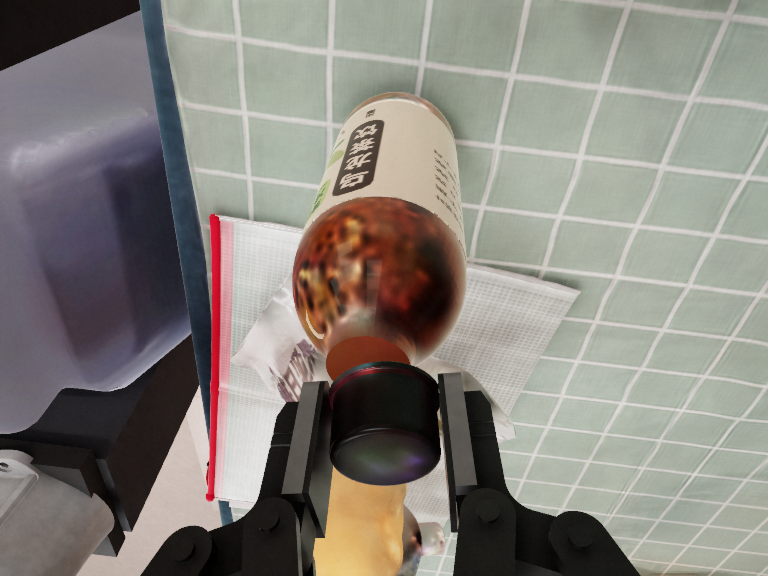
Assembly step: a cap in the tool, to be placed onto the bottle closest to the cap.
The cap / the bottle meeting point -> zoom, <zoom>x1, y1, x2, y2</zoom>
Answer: <zoom>280, 300, 480, 500</zoom>
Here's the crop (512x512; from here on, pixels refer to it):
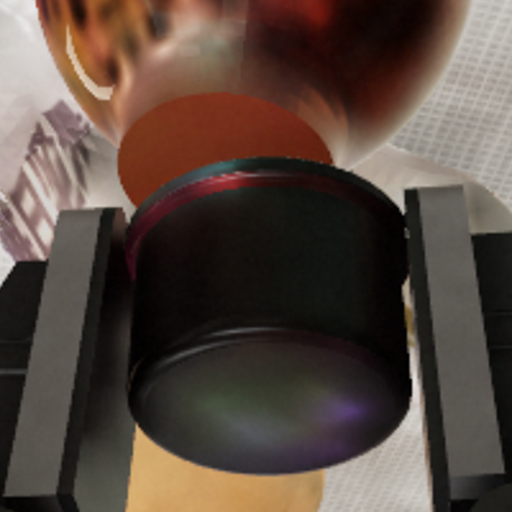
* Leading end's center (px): [267, 248]
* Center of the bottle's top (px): [225, 174]
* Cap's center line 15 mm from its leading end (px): [269, 361]
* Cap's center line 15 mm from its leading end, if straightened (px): [258, 354]
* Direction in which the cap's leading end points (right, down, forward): [-0.01, -0.67, 0.74]
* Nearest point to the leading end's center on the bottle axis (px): [219, 221]
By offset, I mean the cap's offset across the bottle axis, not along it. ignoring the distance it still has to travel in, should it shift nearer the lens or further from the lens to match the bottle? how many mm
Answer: nearer the lens, 3.6 mm
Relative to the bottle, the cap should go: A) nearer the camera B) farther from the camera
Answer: A
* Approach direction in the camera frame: [0.07, -0.60, 0.79]
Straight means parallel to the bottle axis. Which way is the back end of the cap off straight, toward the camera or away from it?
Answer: Away from the camera, by 4°.
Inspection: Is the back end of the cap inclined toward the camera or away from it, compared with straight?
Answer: The back end is inclined 4° away from the camera.
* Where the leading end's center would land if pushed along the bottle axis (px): [271, 200]
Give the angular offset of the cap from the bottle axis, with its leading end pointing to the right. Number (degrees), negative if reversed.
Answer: -5
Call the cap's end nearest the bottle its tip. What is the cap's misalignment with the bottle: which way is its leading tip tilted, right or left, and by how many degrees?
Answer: Left, 5 degrees
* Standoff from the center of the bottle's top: 7.6 mm
